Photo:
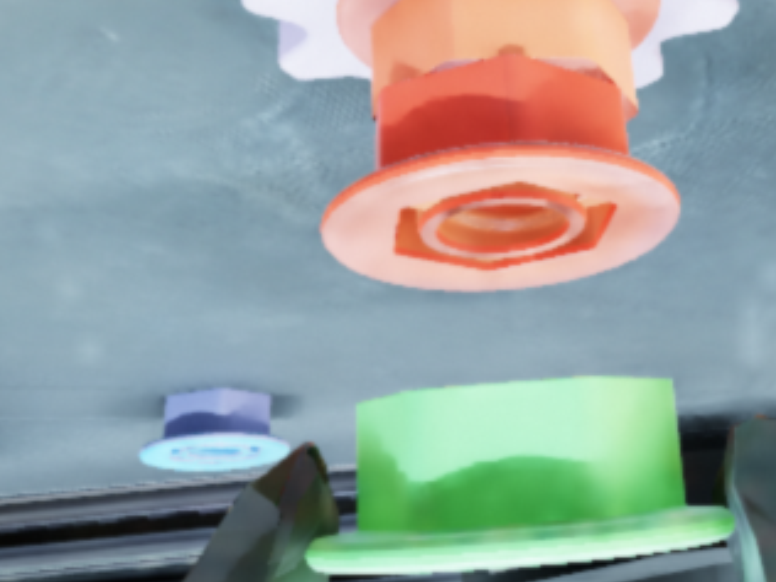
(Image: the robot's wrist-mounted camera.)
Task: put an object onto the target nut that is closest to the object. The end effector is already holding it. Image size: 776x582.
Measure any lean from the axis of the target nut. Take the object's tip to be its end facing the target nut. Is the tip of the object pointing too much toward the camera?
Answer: Yes

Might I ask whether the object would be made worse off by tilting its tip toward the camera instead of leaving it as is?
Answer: Yes

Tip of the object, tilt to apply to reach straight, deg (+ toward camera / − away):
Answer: -10.4°

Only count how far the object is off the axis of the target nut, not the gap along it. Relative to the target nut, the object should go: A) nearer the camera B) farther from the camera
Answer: B

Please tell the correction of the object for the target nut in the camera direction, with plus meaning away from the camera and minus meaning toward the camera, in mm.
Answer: +9 mm

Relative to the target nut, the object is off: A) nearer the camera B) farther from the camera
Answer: A
